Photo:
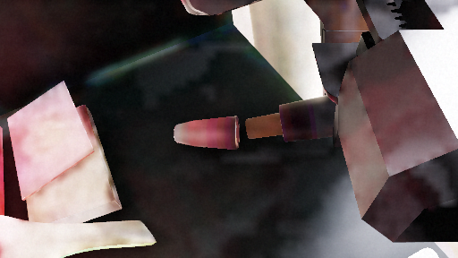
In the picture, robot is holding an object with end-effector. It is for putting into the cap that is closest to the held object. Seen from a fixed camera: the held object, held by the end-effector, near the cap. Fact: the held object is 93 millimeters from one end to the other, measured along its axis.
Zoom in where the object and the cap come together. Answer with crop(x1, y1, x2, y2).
crop(200, 70, 320, 190)
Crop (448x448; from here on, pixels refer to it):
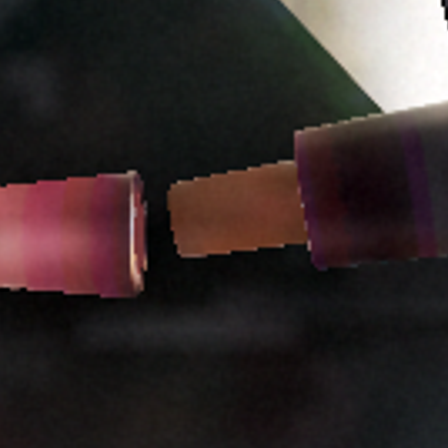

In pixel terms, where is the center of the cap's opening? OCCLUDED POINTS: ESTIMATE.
(138, 234)

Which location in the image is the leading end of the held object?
(174, 221)

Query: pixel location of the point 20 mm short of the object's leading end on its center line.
(308, 199)

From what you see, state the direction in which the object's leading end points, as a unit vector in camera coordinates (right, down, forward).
[-0.97, 0.16, 0.17]

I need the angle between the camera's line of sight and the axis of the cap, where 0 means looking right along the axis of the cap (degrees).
82

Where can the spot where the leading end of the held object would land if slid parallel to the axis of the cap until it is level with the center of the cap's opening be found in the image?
(140, 221)

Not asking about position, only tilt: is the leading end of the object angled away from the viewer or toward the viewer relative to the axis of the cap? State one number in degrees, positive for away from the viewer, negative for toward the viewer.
1

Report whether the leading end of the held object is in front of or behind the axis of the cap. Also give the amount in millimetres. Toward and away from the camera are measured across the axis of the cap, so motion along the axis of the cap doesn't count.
Hard to tell from this view: somewhere between 1.0 mm in front and 15.0 mm behind. I'd look again from closer, or from another side.

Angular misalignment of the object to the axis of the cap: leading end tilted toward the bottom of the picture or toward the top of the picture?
down

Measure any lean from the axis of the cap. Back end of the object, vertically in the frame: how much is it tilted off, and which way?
9°, up
